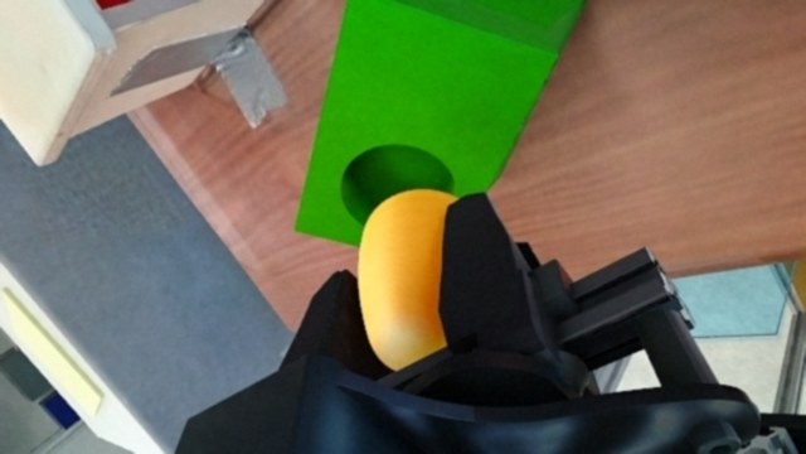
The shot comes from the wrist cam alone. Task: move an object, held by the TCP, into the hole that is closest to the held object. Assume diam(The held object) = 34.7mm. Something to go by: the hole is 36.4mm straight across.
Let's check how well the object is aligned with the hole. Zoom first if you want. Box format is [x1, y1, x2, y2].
[270, 14, 710, 454]
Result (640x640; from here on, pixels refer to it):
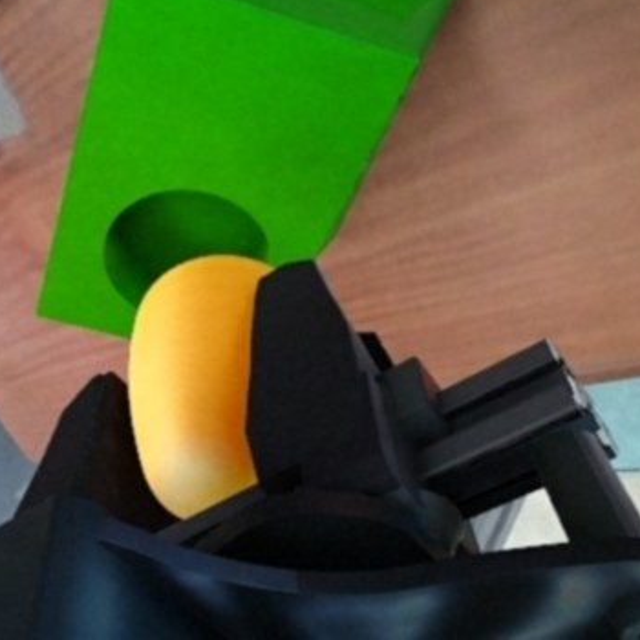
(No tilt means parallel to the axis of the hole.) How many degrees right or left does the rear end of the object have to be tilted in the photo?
5° right.
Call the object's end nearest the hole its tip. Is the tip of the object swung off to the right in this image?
Yes.
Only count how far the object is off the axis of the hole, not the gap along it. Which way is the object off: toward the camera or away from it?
Toward the camera, 4.0 mm.
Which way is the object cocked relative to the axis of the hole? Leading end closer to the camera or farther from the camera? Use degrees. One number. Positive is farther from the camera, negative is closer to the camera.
12
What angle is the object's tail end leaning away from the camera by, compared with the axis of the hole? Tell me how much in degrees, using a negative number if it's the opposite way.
-12
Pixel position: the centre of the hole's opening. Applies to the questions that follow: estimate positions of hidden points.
(186, 260)
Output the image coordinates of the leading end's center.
(227, 337)
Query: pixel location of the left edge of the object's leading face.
(136, 328)
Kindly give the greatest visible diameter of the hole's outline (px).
168
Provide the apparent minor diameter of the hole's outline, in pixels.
133
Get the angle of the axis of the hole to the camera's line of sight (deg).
38
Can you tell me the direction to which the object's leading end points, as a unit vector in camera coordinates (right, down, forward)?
[0.12, -0.48, 0.87]
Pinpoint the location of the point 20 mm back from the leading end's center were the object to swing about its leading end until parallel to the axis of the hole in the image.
(226, 419)
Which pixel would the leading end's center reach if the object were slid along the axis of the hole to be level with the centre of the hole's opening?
(229, 247)
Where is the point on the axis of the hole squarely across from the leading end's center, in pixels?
(179, 350)
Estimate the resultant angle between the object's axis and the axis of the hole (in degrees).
13
